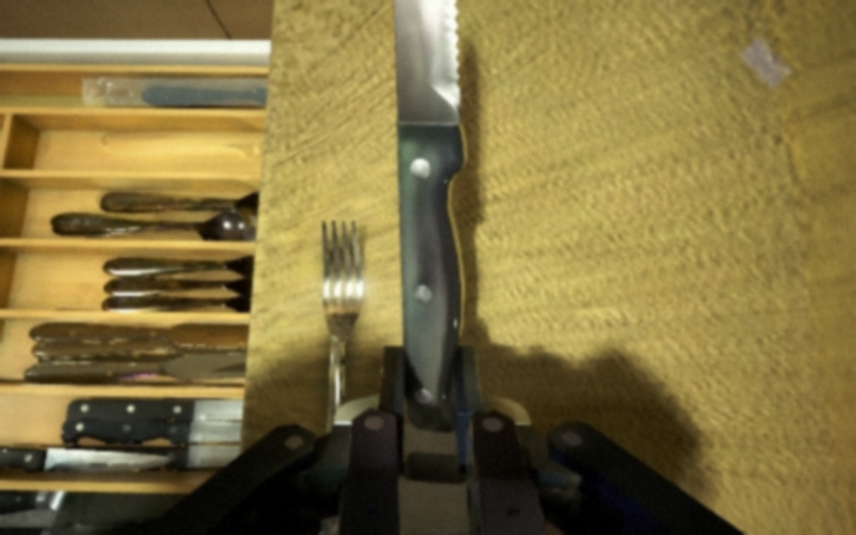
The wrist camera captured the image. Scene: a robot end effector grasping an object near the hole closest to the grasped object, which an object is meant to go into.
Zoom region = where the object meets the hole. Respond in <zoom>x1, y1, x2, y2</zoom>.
<zoom>260, 175, 620, 535</zoom>
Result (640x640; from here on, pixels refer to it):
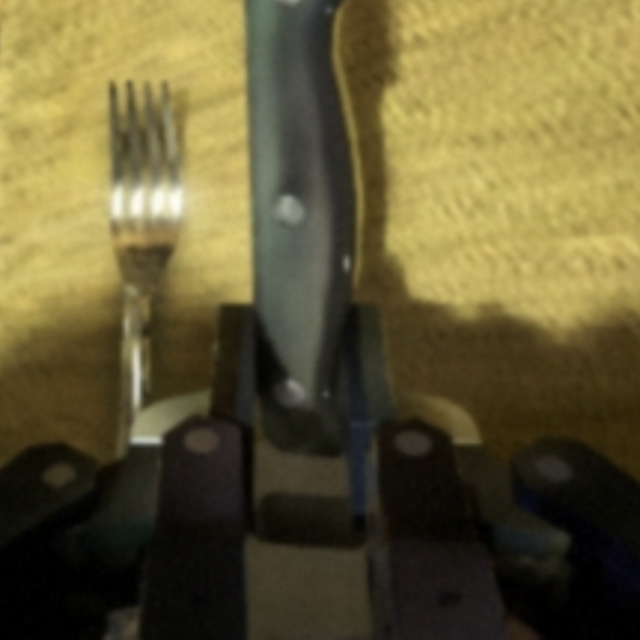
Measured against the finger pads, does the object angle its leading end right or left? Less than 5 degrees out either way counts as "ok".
ok
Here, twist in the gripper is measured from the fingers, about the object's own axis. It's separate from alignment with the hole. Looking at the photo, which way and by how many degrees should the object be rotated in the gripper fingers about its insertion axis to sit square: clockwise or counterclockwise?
counterclockwise, 11°
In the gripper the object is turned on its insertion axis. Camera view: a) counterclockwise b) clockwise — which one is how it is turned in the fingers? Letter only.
b
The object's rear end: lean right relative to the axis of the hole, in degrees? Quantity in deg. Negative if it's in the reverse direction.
+1
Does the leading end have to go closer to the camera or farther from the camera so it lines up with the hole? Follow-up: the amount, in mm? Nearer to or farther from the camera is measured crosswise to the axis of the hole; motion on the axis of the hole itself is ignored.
farther, 6.9 mm
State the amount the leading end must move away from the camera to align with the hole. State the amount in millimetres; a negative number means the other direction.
+6.9
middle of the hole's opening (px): (311, 520)
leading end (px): (312, 443)
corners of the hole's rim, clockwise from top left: (261, 490), (370, 498), (366, 552), (249, 542)
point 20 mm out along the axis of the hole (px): (309, 448)
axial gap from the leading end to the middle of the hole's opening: 27.0 mm
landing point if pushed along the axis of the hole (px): (316, 543)
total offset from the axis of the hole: 6.9 mm
